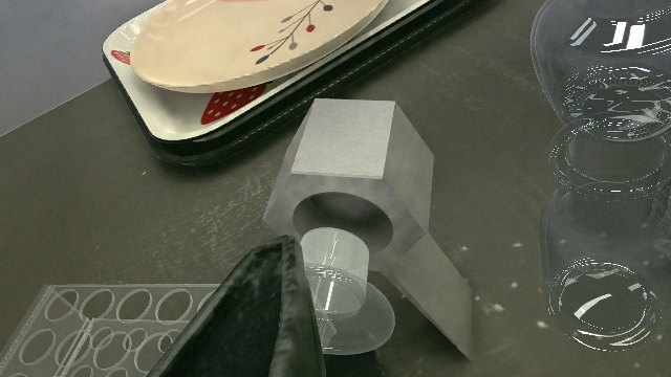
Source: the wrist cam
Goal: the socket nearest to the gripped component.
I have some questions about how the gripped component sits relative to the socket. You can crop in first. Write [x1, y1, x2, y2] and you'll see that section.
[220, 130, 440, 350]
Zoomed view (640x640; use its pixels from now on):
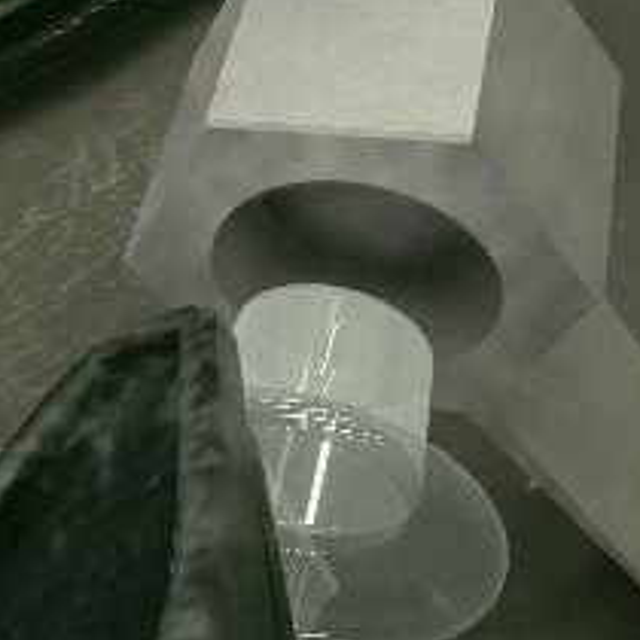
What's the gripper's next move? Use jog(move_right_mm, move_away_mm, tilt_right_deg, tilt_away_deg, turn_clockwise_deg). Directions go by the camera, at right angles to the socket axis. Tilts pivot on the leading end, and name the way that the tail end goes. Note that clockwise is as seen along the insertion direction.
jog(0.7, -10.0, 1, 1, 0)
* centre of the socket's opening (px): (355, 282)
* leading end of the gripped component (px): (332, 350)
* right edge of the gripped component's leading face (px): (432, 373)
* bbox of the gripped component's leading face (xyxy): [233, 283, 434, 411]
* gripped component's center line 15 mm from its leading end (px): (301, 479)
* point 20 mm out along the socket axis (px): (315, 463)
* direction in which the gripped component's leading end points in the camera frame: [0.19, -0.71, 0.68]
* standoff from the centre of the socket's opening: 1.0 mm
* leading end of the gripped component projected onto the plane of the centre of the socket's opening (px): (334, 341)
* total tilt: 1 degree
